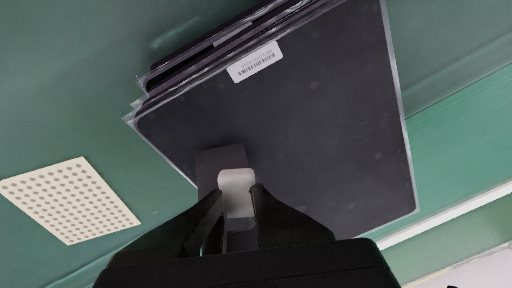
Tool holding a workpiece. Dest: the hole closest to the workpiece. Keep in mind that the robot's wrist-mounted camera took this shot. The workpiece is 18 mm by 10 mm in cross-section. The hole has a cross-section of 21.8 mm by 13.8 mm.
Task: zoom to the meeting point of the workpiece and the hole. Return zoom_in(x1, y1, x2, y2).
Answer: zoom_in(170, 130, 300, 260)
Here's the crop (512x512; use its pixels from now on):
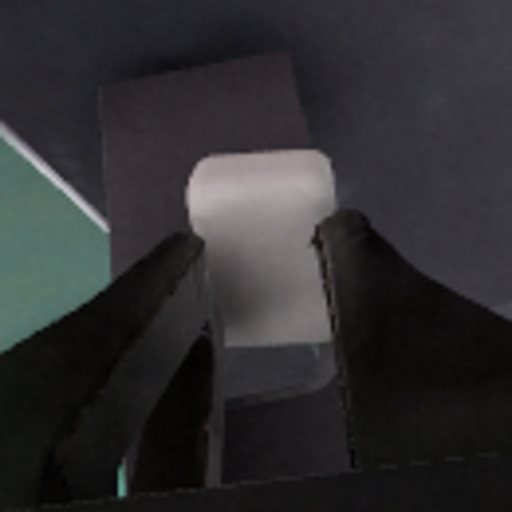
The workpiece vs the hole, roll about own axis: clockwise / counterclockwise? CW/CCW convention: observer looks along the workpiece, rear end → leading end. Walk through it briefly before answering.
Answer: Across its leading end, its midline runs from (221,332) to (346,325)
Matched to the hole, that would run from (220,341) to (345,317)
So it's rolled about 12° clockwise
=> clockwise
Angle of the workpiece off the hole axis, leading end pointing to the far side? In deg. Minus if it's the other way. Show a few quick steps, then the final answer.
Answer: If it were straight, the workpiece would be seen about 33° from end-on
It's seen about 52° from end-on
Its rear end leans 52 - 33 = 19° to the far side, so its leading end points to the near side
=> -19
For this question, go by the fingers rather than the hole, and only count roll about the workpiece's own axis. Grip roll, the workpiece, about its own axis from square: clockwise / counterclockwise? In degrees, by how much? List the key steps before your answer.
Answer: Across its leading end, its midline runs from (221,332) to (346,325)
Square in the fingers, that would run from (220,336) to (346,321)
So it's rolled about 6° clockwise
=> clockwise, 6 degrees
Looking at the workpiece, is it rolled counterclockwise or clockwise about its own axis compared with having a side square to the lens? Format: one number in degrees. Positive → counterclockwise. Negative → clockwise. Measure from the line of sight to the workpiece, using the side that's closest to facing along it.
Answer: -11
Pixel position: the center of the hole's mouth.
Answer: (236,350)
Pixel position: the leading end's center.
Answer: (283,329)
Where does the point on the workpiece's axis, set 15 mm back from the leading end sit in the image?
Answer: (268,236)
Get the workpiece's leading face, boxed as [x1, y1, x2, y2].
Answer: [219, 305, 347, 354]
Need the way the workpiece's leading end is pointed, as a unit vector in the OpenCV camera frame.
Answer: [0.11, 0.90, 0.43]
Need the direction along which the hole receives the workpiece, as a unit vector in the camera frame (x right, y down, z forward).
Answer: [0.08, 0.72, 0.69]
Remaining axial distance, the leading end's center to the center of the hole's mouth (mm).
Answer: 2.3 mm
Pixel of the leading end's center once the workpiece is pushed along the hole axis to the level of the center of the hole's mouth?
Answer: (285,338)
